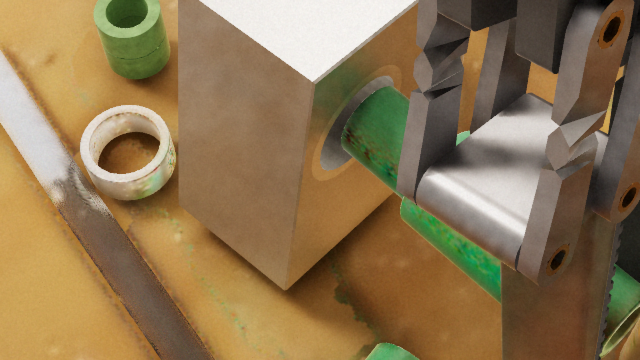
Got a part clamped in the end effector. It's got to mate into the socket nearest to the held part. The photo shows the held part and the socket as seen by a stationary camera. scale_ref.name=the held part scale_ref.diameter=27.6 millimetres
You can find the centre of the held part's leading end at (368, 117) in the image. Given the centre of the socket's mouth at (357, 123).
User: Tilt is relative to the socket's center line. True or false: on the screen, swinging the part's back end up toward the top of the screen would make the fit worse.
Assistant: False

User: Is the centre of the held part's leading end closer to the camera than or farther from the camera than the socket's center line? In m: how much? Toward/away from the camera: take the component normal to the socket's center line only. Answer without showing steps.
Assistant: 0.003 m closer

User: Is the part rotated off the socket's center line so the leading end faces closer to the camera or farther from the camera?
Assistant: Farther

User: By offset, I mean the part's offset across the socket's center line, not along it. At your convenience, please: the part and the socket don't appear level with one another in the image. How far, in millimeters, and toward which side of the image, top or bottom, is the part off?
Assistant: Toward the top, 3 mm

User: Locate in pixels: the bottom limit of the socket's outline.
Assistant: (324, 169)

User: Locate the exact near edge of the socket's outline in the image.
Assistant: (340, 112)

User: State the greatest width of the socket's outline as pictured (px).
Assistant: 113

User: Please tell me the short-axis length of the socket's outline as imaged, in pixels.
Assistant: 39

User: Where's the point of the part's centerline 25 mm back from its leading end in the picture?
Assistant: (441, 178)

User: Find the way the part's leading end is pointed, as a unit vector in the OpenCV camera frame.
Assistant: [-0.69, -0.60, 0.40]

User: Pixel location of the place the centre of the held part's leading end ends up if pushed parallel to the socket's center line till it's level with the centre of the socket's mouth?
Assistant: (360, 112)

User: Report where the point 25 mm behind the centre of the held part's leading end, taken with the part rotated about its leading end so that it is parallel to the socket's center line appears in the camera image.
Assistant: (447, 174)
